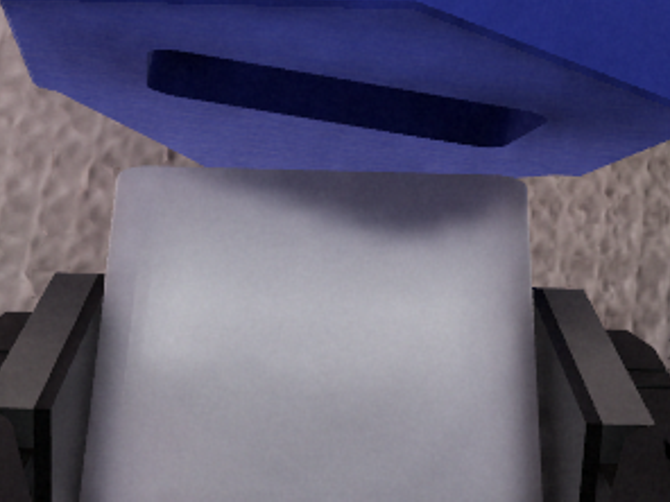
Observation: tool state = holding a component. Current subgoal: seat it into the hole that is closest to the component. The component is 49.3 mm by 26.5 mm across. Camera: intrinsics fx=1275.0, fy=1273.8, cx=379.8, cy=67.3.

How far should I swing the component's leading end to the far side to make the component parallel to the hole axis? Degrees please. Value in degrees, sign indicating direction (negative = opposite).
-15
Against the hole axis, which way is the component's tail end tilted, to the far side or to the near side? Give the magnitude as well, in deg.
Near side, 15°
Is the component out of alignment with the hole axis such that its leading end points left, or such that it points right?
Left
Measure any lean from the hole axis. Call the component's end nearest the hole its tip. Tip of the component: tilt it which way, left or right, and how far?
6° to the right
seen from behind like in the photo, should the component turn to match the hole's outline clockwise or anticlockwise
clockwise
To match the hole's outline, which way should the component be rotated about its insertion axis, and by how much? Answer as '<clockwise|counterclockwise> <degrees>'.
clockwise 9
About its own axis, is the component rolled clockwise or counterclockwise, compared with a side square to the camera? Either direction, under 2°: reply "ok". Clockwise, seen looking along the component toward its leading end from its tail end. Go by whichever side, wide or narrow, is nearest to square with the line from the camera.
ok
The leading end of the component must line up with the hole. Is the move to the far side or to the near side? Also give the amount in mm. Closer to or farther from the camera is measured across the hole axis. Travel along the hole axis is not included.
Far side, 1.7 mm
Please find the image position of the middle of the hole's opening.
x=340, y=103
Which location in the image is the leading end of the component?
x=323, y=213
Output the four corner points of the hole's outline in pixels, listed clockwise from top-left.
x=146, y=45, x=557, y=116, x=497, y=150, x=146, y=91
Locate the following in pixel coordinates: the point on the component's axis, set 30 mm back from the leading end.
x=314, y=455
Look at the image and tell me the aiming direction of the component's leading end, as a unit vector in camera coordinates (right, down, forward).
[0.01, -0.88, 0.48]
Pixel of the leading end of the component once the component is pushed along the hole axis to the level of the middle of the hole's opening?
x=339, y=100
